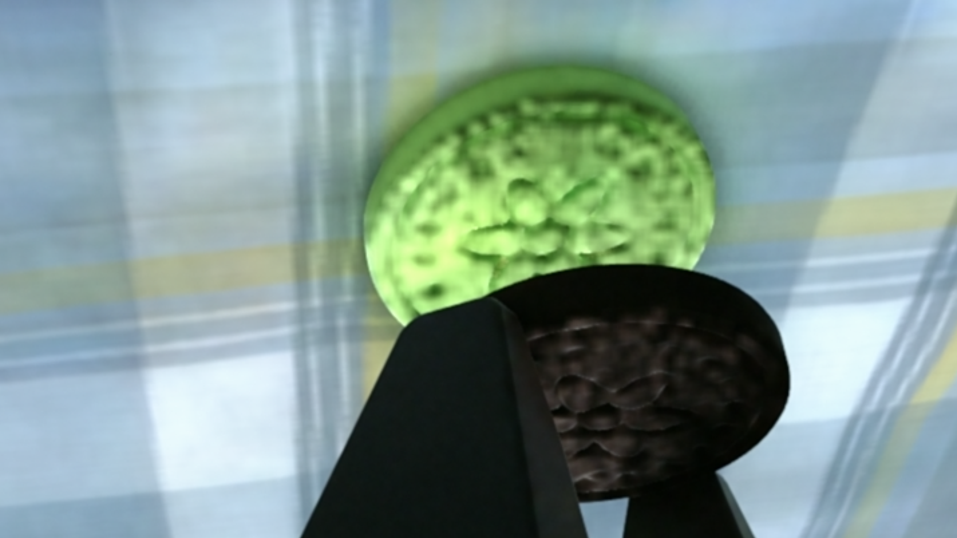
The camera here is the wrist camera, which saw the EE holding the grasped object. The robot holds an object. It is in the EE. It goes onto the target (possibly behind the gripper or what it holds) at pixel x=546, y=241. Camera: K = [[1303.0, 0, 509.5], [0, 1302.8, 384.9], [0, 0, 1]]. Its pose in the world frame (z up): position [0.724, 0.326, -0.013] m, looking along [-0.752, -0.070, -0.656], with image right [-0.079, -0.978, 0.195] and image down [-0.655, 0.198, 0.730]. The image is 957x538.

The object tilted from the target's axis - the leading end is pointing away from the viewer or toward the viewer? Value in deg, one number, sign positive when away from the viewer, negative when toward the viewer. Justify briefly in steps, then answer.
Leading end at [595, 372]
10 mm back along its center line: [610, 453]
If it were straight, that would be at [618, 441]
The difference has a component of 10.7 px away from the viewer
At about 5.79 px/mm, that's 10.7 / 5.79 = 1.8 mm
Its rear end leans asin(1.8 / 10) = 10° that way, so its leading end points toward the viewer
So: -10

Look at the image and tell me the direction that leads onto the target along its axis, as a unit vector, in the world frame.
[0.00, 0.00, -1.00]

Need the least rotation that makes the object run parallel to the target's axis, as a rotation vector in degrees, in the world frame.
[5, 12, 0]

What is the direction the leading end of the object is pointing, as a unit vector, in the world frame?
[0.20, -0.09, -0.97]

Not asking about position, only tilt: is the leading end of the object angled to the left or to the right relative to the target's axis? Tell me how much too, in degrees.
Right, 7°

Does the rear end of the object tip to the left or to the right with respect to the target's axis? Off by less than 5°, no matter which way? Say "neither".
Left

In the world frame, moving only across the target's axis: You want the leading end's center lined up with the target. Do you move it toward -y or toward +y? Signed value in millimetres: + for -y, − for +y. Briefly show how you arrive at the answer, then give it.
Move to the right ≈ -0.7 mm, along [0.18, -0.98, 0.00]
Move away from the viewer ≈ 3.7 mm, along [-0.98, -0.18, 0.00]
y: -0.7 × -0.98 + 3.7 × -0.18 = 0.0 mm
So: 0.0

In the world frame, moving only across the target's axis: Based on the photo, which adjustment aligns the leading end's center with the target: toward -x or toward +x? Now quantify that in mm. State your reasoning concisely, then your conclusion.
Move to the right ≈ -0.7 mm, along [0.18, -0.98, 0.00]
Move away from the viewer ≈ 3.7 mm, along [-0.98, -0.18, 0.00]
x: -0.7 × 0.18 + 3.7 × -0.98 = -3.8 mm
So: -x, 3.8 mm

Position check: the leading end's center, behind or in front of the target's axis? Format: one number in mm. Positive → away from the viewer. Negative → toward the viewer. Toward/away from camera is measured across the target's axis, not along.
-3.7

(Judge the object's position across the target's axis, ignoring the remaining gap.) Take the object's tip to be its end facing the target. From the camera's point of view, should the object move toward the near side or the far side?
Toward the far side.
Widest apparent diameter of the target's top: 356 px
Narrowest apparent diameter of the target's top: 257 px
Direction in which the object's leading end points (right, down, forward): [-0.12, -0.86, 0.49]

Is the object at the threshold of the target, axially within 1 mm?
No
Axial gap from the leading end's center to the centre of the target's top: 25.8 mm
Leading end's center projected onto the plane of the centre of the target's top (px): [545, 218]
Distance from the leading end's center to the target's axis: 3.8 mm
